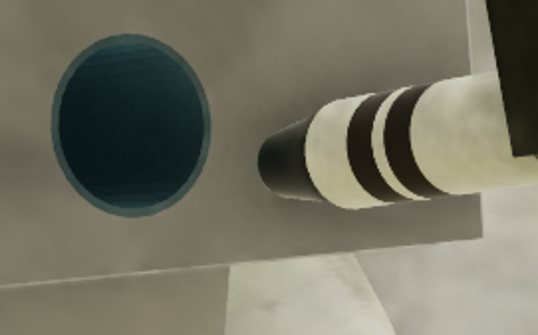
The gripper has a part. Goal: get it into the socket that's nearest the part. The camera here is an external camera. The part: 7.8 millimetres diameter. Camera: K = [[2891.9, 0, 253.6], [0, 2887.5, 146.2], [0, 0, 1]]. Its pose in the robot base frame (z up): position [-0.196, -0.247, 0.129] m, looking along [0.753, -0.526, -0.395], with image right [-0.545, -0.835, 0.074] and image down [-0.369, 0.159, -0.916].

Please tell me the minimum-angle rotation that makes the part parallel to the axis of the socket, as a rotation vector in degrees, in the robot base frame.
[-2, -3, -4]
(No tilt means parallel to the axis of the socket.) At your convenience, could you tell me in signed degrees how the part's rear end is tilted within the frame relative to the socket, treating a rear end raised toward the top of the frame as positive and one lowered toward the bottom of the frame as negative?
+3°
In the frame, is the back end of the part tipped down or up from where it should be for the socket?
up
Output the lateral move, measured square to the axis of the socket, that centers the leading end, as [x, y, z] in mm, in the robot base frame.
[1.8, 5.5, 3.9]
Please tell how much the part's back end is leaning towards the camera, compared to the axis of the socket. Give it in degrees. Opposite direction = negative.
-4
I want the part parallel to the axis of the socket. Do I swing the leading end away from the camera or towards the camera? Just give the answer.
Away
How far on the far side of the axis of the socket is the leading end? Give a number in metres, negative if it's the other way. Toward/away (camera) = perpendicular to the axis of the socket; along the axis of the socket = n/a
+0.0059
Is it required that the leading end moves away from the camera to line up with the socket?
No
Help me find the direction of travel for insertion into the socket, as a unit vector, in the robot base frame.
[0.91, 0.00, -0.41]
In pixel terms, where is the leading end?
[277, 165]
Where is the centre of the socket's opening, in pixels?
[132, 125]
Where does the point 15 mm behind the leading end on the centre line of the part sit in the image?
[405, 145]
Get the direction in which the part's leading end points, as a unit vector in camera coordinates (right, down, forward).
[-0.58, 0.10, 0.81]
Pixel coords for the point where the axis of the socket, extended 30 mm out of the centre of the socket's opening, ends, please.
[354, 104]
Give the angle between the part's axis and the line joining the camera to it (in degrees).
36
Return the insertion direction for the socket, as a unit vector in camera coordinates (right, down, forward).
[-0.53, 0.04, 0.85]
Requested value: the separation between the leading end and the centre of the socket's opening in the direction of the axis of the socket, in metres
0.0106
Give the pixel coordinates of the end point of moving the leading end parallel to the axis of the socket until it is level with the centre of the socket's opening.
[203, 170]
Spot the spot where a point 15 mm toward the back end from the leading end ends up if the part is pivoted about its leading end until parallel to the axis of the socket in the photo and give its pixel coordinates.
[393, 157]
